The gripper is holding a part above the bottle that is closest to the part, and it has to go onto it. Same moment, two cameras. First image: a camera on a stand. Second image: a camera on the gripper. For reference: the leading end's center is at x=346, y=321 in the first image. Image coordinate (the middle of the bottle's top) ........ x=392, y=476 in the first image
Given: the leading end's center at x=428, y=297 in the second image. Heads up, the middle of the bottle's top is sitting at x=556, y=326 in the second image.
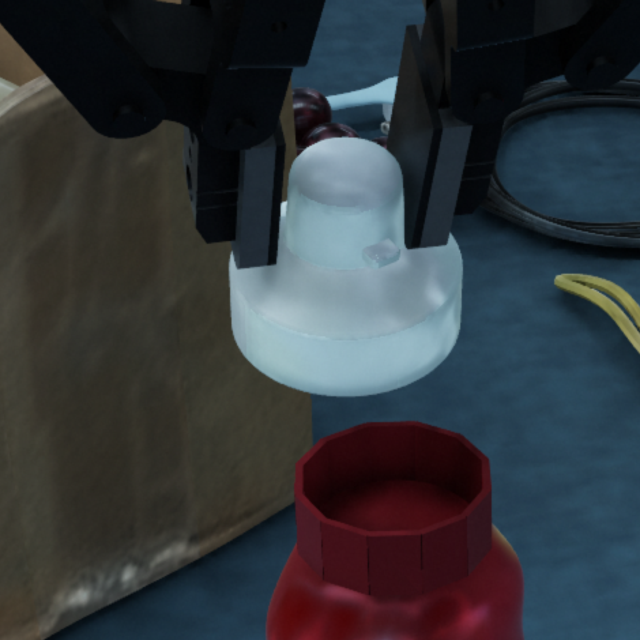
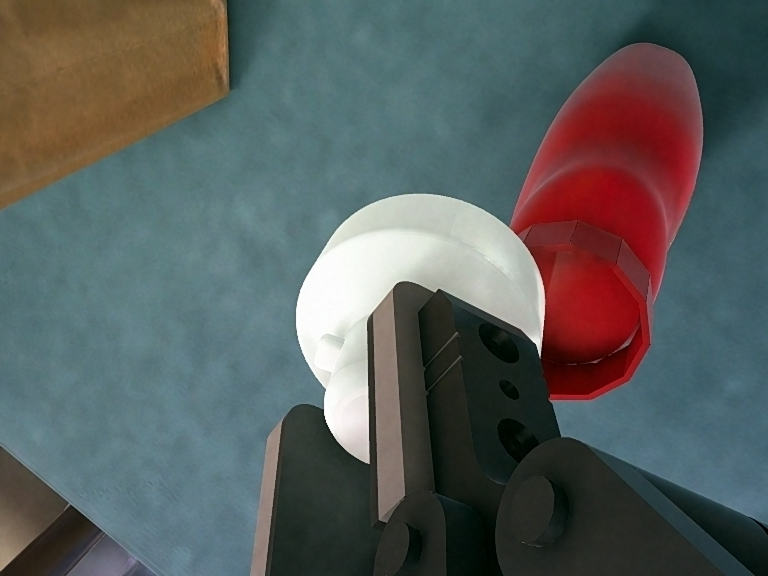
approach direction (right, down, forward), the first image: [0.02, 0.82, 0.58]
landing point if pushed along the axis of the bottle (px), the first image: x=349, y=403

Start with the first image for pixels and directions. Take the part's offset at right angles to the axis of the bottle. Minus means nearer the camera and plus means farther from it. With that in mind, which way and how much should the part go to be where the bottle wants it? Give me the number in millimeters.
-24 mm

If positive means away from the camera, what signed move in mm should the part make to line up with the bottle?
-24 mm

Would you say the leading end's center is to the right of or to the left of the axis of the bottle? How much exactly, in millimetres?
8 mm left

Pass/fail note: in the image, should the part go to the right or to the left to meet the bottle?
To the right
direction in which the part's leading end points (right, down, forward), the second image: [0.23, -0.51, 0.83]
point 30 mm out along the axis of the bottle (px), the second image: x=530, y=410
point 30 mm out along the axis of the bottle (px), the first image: x=389, y=336

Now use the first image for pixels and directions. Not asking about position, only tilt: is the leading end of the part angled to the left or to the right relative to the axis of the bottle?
left

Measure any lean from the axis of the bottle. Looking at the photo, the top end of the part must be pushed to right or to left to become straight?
left

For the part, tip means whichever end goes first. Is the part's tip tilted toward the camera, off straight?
No.

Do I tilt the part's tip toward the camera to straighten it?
Yes.
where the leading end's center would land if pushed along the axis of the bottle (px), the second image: x=454, y=258

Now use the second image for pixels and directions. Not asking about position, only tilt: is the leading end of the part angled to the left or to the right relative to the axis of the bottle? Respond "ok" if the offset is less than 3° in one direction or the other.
left

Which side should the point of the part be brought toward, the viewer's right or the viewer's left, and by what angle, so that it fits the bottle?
The viewer's right, 8°

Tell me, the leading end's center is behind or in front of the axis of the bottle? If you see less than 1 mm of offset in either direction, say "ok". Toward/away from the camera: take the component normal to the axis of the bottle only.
in front
